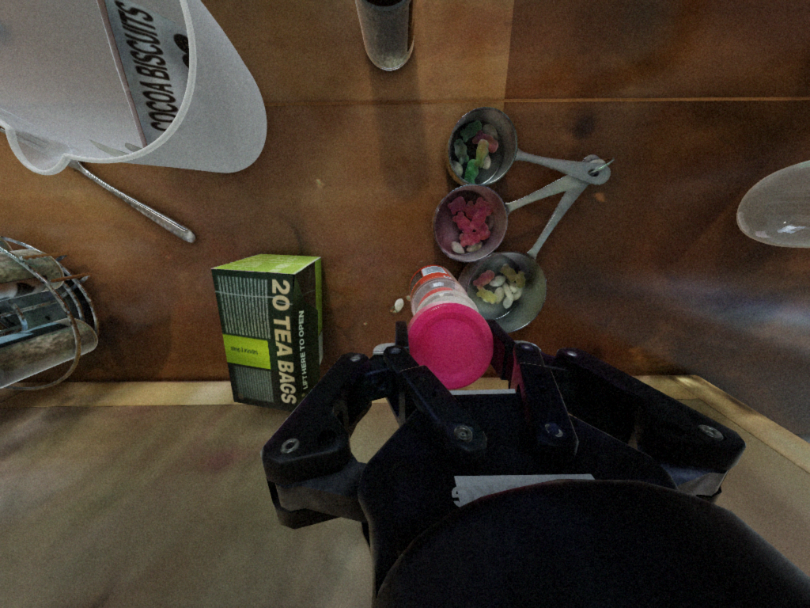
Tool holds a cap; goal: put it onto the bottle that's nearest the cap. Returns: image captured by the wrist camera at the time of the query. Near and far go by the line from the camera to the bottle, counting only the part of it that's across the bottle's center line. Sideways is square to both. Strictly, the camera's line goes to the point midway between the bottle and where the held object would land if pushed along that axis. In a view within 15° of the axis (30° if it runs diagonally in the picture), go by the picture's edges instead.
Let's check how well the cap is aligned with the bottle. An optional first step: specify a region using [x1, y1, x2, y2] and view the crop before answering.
[380, 260, 540, 420]
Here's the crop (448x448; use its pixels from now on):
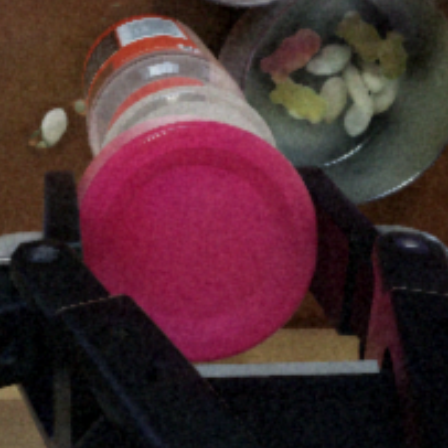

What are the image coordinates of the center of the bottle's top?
[189, 179]

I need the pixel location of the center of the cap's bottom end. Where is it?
[181, 225]

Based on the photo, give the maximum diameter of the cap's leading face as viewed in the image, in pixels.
223

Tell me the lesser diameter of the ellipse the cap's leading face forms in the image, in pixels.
218

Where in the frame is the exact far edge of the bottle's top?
[217, 251]

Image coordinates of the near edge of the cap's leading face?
[138, 123]

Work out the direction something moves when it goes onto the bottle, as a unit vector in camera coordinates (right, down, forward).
[-0.01, -0.33, 0.94]

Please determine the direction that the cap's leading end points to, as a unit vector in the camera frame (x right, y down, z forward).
[-0.02, -0.05, 1.00]

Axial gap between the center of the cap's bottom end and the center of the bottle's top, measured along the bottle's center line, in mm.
30 mm

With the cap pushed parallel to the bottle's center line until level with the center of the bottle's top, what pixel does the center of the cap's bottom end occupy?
[164, 176]

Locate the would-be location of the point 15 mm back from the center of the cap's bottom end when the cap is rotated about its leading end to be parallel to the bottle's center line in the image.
[192, 258]

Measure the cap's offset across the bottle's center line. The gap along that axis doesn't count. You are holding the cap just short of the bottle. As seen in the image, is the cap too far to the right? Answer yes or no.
No

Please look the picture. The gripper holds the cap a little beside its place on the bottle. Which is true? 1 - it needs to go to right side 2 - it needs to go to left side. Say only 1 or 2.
1

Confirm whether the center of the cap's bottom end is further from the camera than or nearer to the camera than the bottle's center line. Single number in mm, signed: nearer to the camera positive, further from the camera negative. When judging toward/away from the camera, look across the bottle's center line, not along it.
3

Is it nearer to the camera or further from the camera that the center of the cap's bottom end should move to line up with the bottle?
further

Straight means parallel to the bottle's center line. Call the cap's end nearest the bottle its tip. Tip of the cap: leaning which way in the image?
Left

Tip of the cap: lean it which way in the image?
Right

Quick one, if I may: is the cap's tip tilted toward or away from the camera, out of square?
Away
